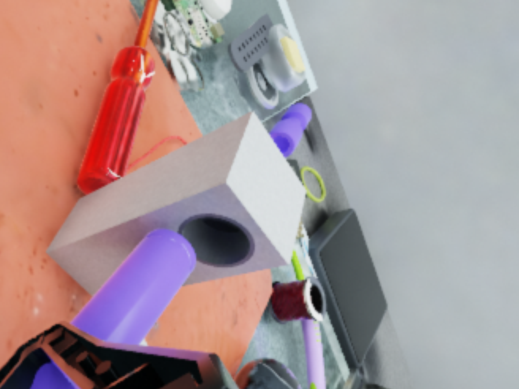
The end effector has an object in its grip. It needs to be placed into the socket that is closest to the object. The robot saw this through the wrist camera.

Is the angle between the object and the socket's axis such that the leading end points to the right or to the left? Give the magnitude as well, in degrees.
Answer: Right, 11 degrees

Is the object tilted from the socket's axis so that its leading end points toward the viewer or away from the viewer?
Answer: Away

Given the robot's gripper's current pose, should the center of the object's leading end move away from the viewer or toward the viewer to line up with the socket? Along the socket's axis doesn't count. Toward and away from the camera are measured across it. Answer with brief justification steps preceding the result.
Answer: Leading end at [170, 250], socket at [214, 242]
Gap along the axis ≈ 4.3 mm
Pushed straight in, it lands at [174, 241]
Its miss has a component of 12.5 px away from the viewer
Scale that way ≈ 2.14 px/mm
Offset = 12.5 / 2.14 = 5.8 mm
=> Toward

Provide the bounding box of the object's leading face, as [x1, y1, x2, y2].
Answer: [145, 227, 197, 273]

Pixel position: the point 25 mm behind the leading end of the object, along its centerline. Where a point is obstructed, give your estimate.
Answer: [130, 302]

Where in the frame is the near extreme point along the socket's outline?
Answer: [224, 219]

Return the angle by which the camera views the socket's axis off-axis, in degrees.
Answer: 48 degrees

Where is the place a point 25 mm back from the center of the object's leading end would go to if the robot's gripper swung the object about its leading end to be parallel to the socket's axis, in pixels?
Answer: [143, 313]
